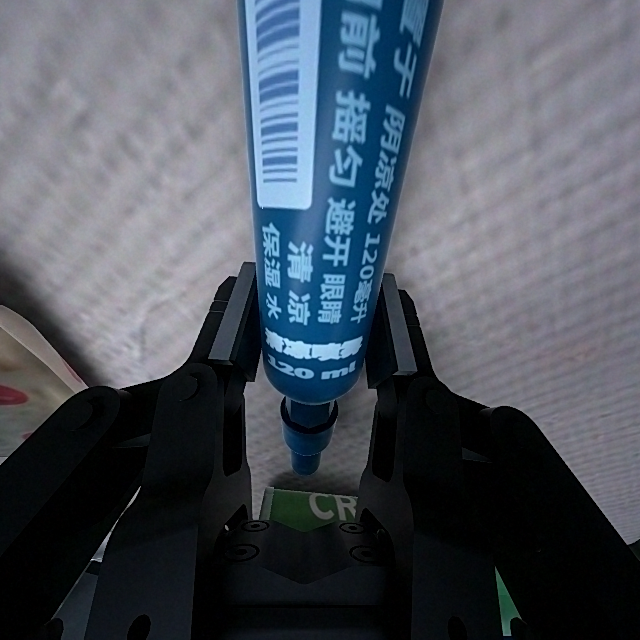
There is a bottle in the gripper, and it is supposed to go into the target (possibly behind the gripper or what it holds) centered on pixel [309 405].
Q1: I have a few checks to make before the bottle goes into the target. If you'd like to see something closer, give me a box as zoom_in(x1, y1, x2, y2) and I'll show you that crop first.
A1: zoom_in(160, 200, 450, 490)
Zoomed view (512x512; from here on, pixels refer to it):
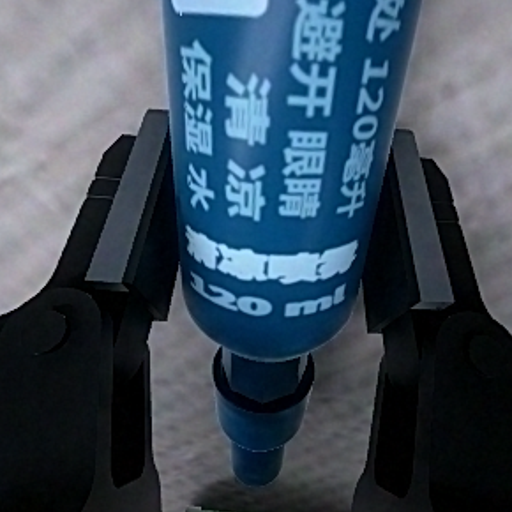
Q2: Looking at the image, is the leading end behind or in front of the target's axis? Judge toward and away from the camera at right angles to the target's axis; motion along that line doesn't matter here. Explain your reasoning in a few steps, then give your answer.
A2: Leading end at [264, 363], target at [264, 363]
Gap along the axis ≈ 1.9 mm
Pushed straight in, it lands at [264, 368]
Its miss has a component of 5.3 px toward the viewer
Scale that way ≈ 3.14 px/mm
Offset = 5.3 / 3.14 = 1.7 mm
Answer: In front
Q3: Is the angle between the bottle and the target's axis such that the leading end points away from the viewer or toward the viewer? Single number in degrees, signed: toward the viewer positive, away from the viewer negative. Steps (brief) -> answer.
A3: Leading end at [264, 363]
50 mm back along its center line: [277, 192]
If it were straight, that would be at [277, 191]
The difference has a component of 0.7 px toward the viewer
At about 1.96 px/mm, that's 0.7 / 1.96 = 0.4 mm
Its rear end leans asin(0.4 / 50) = 0° that way
Answer: 0
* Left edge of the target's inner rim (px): [220, 360]
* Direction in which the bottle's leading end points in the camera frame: [-0.07, 0.89, 0.45]
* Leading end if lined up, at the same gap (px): [264, 358]
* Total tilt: 0°
